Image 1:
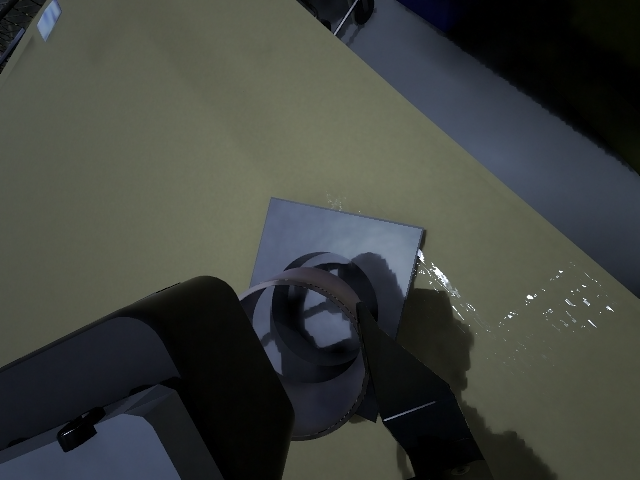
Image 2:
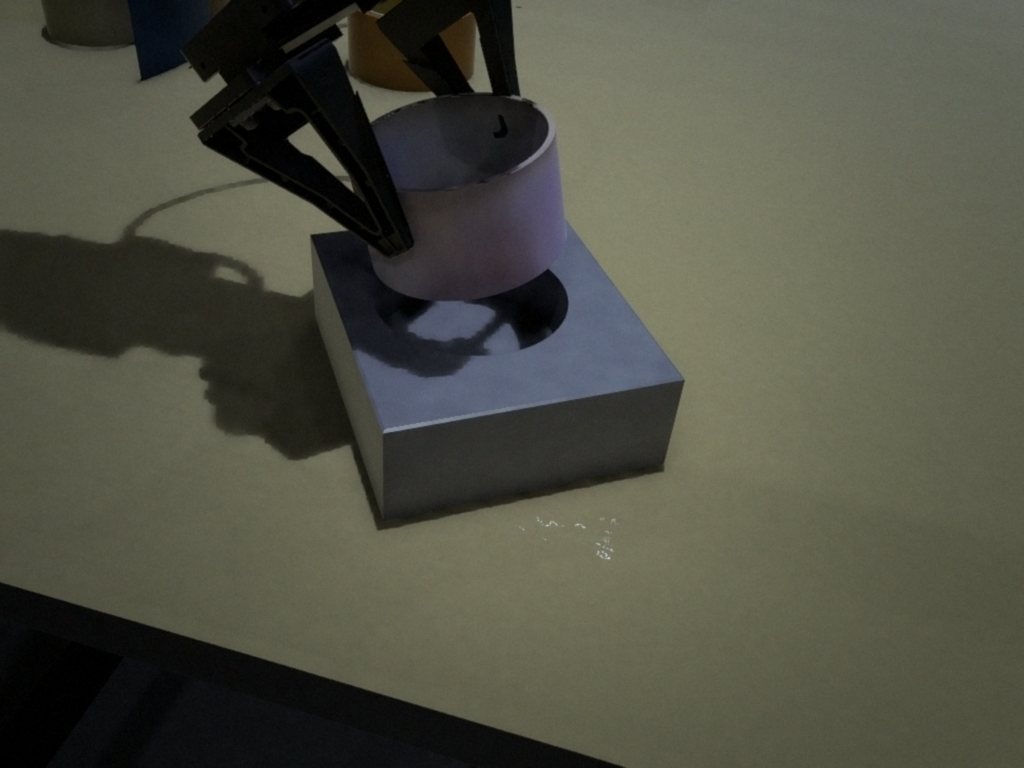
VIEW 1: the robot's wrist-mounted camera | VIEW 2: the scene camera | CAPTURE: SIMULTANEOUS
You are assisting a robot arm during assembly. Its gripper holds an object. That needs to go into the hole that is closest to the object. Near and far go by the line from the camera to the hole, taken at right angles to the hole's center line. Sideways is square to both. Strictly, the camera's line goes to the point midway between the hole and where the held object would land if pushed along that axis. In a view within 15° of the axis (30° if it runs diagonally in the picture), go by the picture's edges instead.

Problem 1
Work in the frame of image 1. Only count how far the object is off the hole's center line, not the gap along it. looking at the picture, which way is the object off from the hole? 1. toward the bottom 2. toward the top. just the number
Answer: 1

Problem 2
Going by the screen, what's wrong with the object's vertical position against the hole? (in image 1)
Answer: It's low

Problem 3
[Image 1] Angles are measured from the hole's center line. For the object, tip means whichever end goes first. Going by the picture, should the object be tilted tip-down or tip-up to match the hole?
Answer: tip-down

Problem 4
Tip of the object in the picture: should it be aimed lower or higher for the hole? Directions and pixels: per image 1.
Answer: lower

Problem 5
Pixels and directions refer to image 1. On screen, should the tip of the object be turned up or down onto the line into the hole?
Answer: down

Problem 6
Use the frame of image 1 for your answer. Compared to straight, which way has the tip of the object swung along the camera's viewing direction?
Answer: Away from the camera

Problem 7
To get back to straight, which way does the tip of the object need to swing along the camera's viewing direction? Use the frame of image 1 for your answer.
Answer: Toward the camera

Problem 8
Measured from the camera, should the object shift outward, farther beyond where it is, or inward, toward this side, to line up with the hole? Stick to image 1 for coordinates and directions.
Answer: Inward

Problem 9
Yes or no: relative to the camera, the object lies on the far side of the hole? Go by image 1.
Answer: Yes

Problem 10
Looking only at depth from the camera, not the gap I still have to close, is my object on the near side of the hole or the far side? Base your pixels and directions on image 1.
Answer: It's on the far side.
